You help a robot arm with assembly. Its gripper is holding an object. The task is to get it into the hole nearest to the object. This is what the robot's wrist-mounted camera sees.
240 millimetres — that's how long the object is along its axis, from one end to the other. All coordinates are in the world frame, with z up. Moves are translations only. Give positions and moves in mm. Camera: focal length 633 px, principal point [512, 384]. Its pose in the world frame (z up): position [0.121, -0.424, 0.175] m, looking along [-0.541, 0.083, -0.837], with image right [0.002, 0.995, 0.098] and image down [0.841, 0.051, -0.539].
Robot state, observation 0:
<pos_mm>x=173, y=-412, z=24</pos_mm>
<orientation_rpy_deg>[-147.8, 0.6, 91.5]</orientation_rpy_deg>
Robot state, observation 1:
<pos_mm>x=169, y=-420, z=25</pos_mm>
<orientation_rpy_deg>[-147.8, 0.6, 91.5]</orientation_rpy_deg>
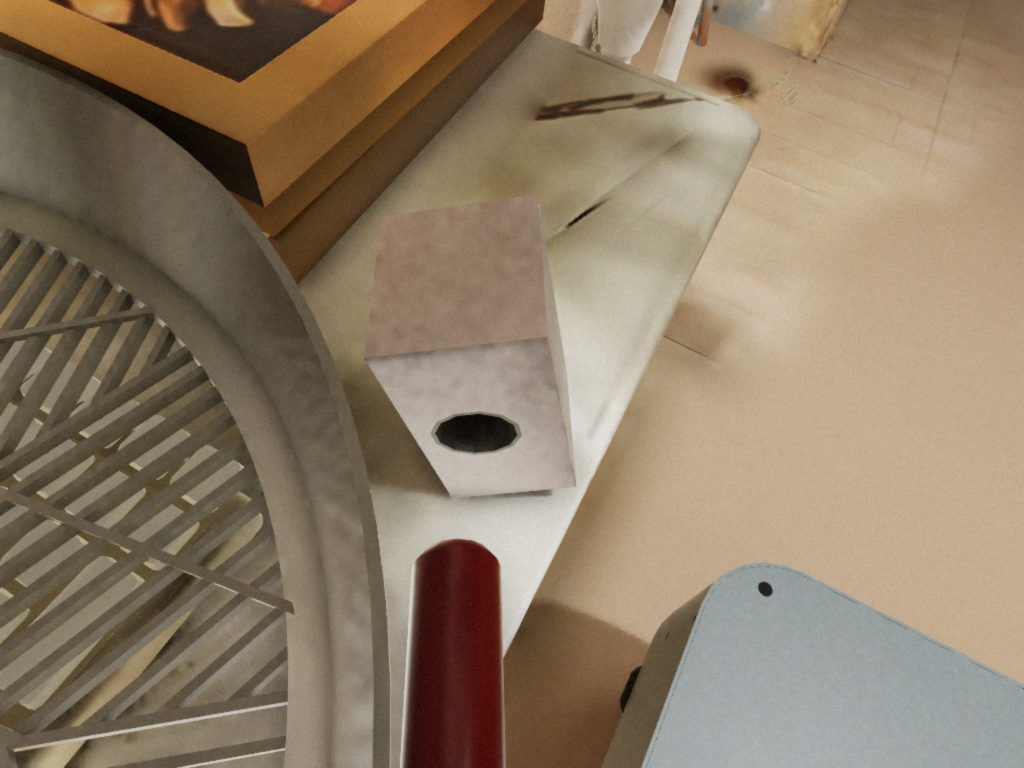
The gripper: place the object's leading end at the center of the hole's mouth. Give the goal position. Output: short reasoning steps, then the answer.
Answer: Now at x=169, y=-420, z=25
Move by x=-31, y=4, z=2
x: 169 - 31 = 138
y: -420 + 4 = -416
z: 25 + 2 = 27
Final answer: x=138, y=-416, z=27
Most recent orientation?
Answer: [-147.8, 0.6, 91.5]
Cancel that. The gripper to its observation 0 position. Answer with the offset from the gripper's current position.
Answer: x=4, y=8, z=-1
